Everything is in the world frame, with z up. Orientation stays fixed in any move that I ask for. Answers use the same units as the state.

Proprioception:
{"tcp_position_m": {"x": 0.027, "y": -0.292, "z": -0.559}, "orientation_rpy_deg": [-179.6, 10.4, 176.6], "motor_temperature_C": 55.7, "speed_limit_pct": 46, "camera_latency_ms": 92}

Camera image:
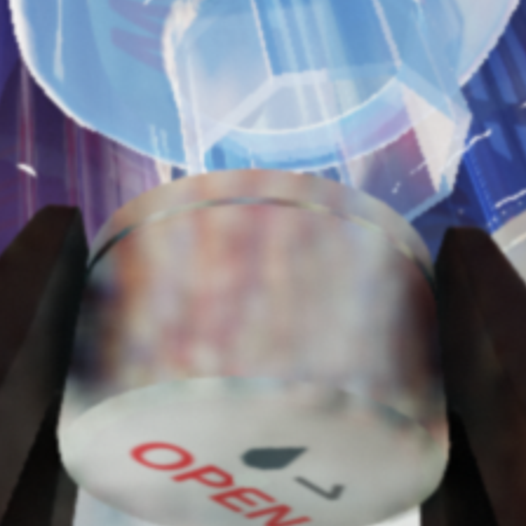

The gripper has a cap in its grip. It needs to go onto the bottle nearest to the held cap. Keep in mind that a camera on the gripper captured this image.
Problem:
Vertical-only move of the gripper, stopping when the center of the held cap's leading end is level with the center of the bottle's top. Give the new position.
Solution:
{"x": 0.027, "y": -0.292, "z": -0.565}

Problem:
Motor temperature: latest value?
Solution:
55.7 C
